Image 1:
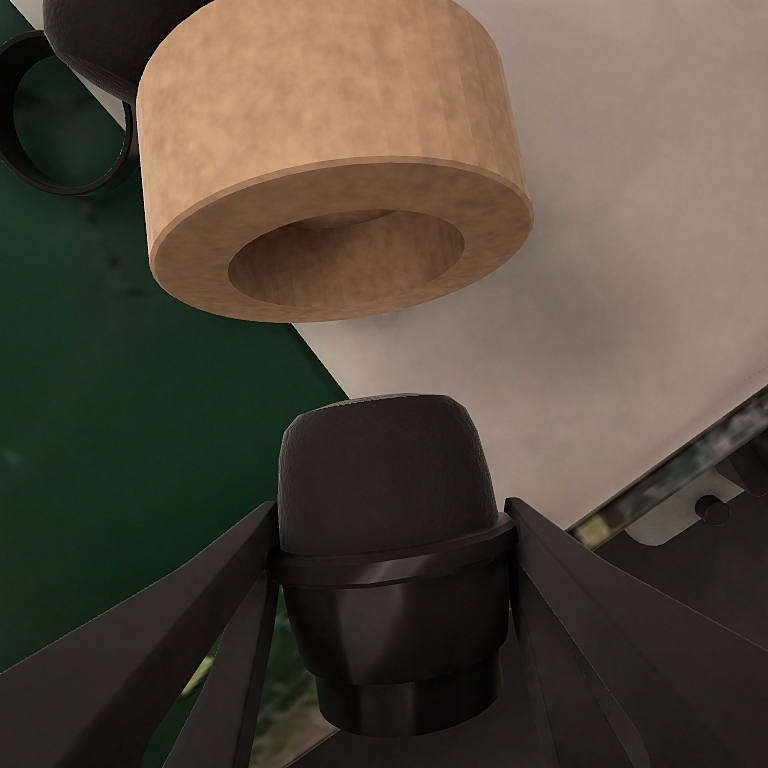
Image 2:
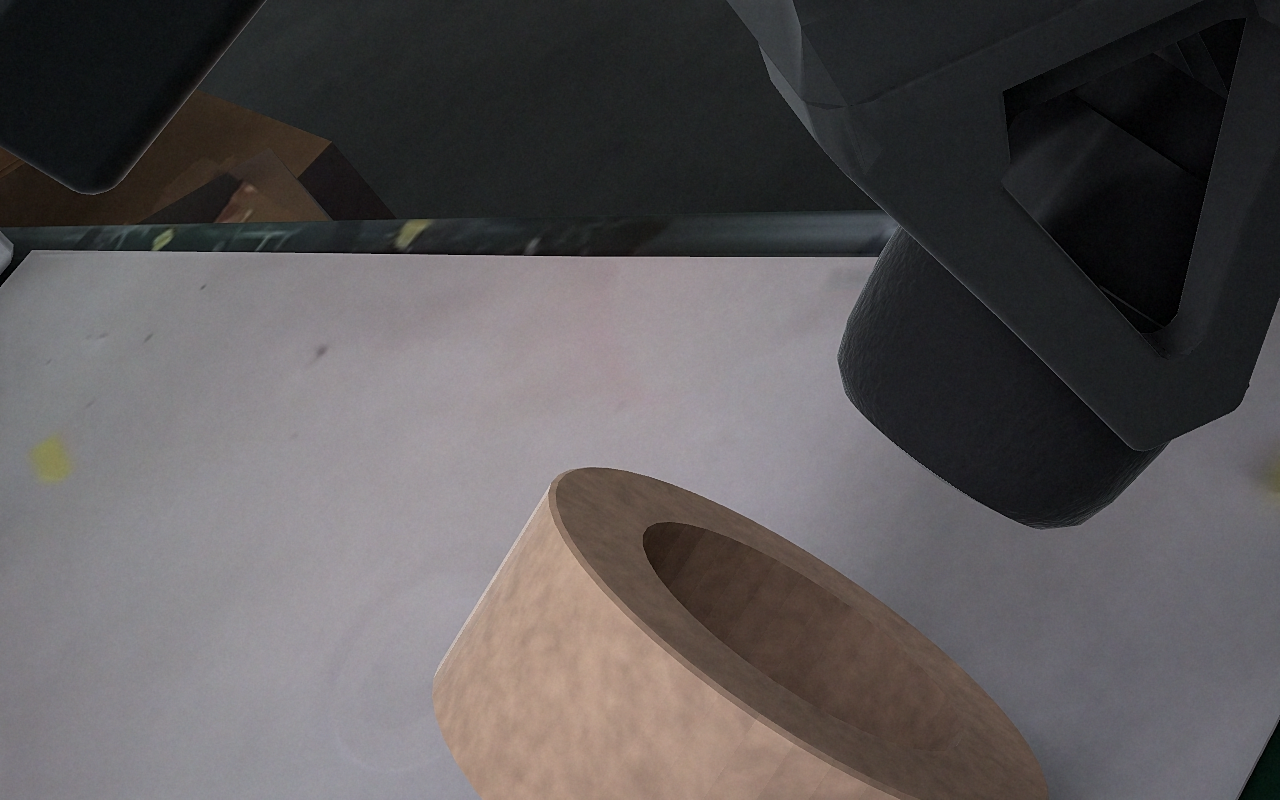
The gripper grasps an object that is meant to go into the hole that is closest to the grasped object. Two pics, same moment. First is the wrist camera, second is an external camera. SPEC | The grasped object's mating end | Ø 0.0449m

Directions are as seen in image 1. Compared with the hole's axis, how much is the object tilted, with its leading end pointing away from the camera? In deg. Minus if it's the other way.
-1
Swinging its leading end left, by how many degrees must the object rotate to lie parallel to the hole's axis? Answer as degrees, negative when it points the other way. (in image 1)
1
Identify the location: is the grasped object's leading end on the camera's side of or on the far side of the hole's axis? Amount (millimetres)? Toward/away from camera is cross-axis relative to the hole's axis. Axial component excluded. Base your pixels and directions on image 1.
4 mm to the far side
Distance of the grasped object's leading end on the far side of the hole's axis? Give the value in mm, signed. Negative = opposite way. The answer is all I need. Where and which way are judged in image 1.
4
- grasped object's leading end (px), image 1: [372, 398]
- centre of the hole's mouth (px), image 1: [348, 268]
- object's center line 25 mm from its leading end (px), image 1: [387, 515]
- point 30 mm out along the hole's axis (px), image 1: [369, 403]
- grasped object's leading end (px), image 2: [937, 466]
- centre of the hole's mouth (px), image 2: [802, 631]
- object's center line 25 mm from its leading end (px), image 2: [1046, 313]
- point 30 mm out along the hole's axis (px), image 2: [923, 449]
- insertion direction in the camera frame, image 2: [-0.51, 0.83, 0.23]
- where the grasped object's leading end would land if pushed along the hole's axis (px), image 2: [823, 637]
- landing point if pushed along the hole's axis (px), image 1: [353, 274]
